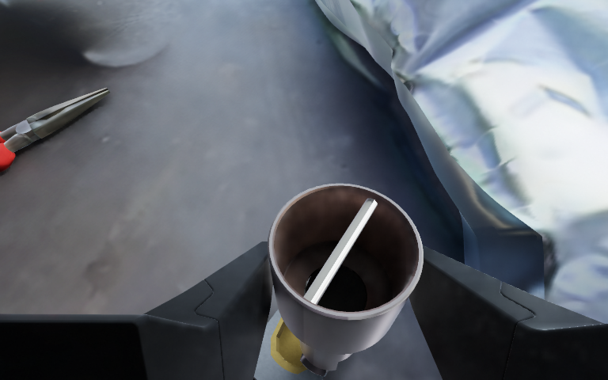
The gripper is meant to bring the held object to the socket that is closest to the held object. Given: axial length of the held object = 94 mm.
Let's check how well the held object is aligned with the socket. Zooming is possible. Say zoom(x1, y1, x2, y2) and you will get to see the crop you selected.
zoom(230, 150, 460, 380)
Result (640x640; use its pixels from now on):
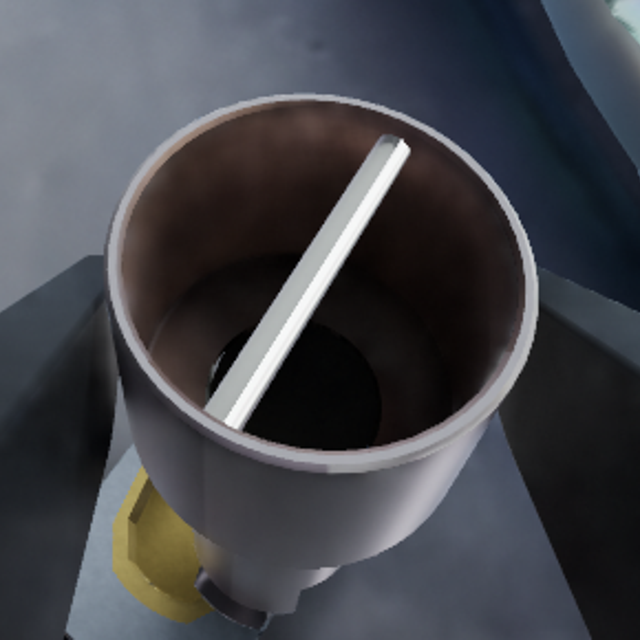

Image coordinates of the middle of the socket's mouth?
(205, 499)

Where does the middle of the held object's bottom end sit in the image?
(271, 527)

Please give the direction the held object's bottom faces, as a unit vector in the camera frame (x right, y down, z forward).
[0.01, 0.64, 0.77]

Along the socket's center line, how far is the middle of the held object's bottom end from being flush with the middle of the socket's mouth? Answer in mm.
Can't tell exactly from nearly end-on: probably 0 to 8 mm. A look from the side would help.

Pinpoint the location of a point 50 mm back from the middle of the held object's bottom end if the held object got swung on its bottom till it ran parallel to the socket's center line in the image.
(277, 488)

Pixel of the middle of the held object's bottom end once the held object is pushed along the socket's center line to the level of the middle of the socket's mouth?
(270, 530)

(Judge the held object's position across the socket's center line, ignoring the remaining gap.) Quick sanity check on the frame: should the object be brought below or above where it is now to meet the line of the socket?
Above

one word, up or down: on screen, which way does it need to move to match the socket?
up

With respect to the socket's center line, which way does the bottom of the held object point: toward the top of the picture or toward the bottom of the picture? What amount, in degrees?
Down, 10°

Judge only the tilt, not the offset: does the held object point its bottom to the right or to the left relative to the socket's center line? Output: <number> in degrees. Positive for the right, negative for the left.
-2

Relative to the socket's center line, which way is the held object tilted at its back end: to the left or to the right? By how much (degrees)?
Right, 2°
